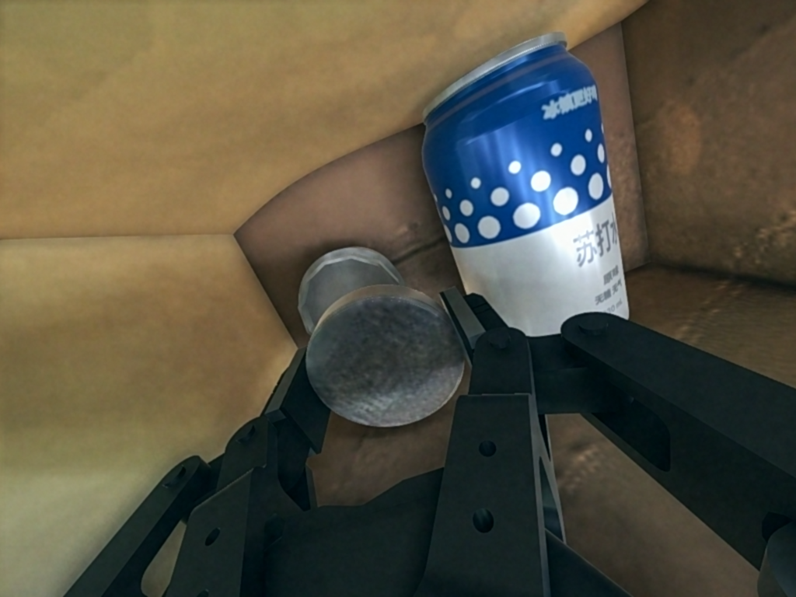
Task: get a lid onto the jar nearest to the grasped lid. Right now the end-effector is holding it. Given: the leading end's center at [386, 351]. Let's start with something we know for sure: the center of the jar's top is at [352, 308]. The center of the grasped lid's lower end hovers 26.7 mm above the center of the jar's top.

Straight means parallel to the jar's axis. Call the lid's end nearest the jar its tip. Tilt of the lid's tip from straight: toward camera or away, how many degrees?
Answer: Toward, 5°
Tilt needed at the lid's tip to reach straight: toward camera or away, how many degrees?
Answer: Away, 5°
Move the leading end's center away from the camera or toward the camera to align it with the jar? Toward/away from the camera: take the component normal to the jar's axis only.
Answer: toward
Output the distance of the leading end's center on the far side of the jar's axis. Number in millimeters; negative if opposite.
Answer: +5.8
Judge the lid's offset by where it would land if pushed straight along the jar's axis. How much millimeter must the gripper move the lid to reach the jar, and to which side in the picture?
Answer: 16.7 mm to the left
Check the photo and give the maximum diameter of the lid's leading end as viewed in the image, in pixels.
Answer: 144
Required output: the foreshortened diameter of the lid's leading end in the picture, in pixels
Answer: 122
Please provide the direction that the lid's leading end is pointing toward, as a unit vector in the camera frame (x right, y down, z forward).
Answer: [-0.04, -0.39, 0.92]
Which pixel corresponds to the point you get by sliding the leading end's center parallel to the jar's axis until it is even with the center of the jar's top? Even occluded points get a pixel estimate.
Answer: [385, 323]
